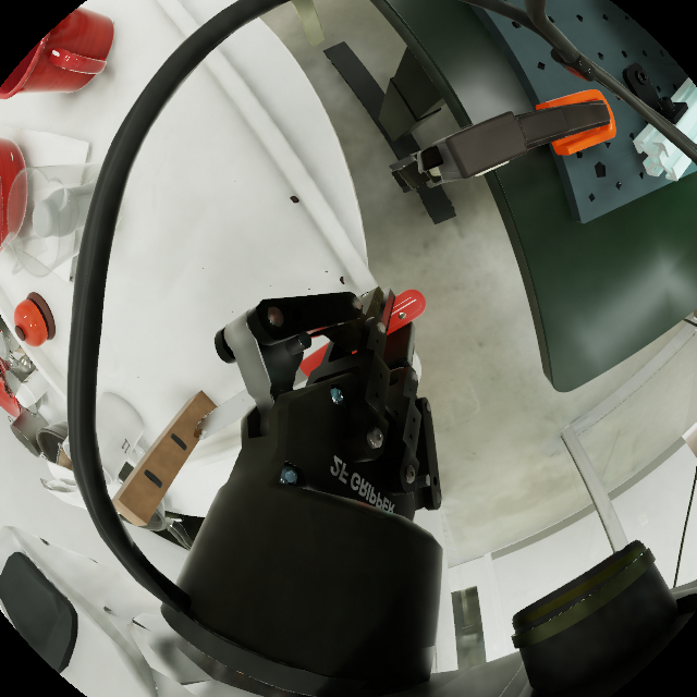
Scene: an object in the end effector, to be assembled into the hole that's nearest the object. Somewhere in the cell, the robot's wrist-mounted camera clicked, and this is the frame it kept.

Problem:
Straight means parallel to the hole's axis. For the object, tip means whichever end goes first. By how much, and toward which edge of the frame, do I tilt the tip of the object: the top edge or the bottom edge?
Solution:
2° toward the top edge

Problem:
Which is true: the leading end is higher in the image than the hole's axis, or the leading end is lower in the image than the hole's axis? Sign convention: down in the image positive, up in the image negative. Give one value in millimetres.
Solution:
3

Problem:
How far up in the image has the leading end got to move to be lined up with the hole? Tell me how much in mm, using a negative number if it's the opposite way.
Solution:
3

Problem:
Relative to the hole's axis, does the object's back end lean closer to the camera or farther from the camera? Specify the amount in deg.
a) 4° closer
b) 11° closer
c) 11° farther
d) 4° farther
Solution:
d

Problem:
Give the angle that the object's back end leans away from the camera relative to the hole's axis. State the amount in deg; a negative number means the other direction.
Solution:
4

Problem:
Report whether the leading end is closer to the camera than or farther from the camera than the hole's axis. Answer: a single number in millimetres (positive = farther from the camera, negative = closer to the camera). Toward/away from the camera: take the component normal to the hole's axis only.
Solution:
2

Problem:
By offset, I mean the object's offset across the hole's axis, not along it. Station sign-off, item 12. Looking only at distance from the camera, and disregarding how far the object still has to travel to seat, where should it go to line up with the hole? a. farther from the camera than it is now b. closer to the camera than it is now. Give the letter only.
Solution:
b

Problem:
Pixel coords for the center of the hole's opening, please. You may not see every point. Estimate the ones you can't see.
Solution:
[179, 441]

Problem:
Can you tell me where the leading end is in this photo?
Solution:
[194, 436]

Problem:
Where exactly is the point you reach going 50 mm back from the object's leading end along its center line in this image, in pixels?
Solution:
[229, 414]

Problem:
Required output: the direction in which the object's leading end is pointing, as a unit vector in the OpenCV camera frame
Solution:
[-0.82, 0.51, 0.27]

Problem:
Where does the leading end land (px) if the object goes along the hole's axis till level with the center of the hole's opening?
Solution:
[182, 443]
